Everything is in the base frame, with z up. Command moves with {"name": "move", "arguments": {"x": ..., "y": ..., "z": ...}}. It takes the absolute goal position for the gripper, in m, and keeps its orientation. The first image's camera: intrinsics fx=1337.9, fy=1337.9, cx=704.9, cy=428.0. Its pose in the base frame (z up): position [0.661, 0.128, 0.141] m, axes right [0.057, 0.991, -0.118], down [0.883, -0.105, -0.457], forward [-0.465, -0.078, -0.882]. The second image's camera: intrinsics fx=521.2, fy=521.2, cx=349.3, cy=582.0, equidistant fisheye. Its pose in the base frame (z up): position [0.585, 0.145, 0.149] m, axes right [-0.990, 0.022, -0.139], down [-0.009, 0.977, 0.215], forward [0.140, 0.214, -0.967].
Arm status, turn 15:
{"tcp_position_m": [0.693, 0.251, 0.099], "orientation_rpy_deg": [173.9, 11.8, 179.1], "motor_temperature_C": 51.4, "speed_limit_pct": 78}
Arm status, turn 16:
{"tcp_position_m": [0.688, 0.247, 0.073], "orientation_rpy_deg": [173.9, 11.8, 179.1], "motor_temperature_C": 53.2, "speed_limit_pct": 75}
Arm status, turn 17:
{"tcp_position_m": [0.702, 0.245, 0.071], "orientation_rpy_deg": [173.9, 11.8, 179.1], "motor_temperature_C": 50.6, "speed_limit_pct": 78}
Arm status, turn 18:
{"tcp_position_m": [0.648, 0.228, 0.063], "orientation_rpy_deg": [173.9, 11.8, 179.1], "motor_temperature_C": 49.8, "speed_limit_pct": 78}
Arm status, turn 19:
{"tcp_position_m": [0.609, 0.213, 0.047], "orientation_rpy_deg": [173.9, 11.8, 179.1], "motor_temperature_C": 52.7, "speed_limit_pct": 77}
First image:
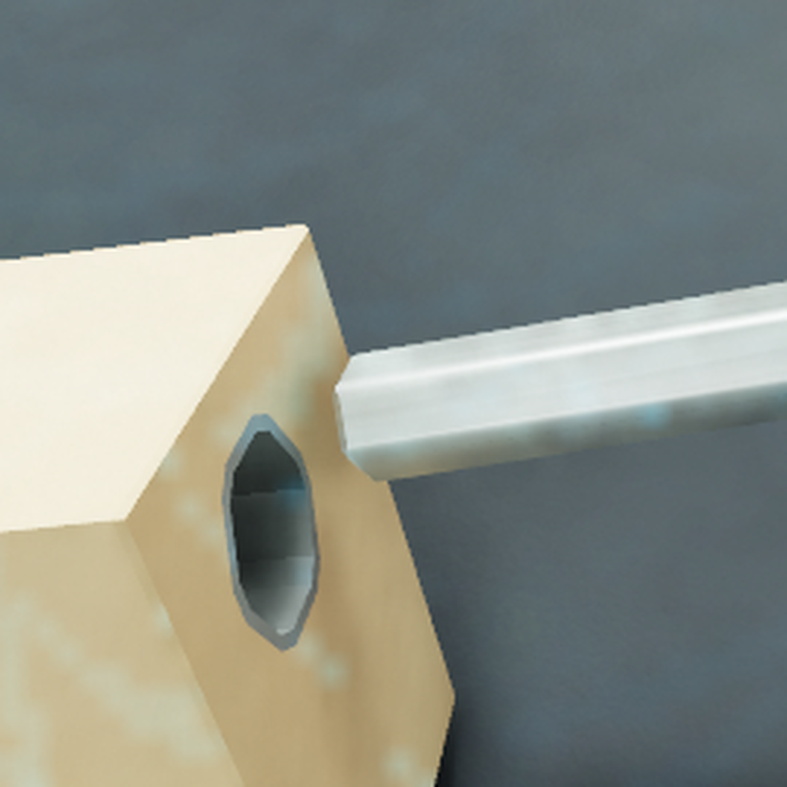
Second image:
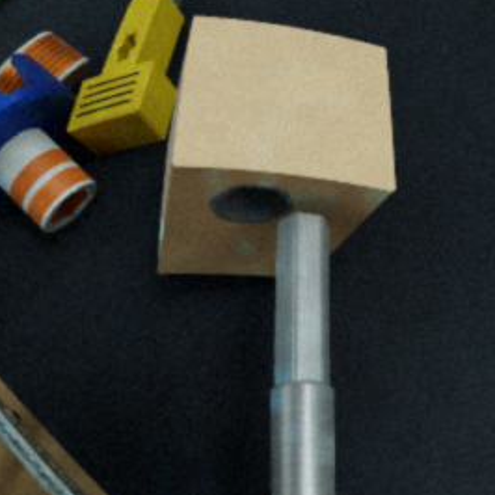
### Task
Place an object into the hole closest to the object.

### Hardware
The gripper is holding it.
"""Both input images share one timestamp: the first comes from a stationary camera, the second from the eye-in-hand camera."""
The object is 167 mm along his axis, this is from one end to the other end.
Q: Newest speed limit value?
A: 77%

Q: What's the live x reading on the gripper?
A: 0.609 m

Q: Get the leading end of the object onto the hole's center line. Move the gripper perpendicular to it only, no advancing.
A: {"name": "move", "arguments": {"x": 0.620, "y": 0.213, "z": 0.049}}
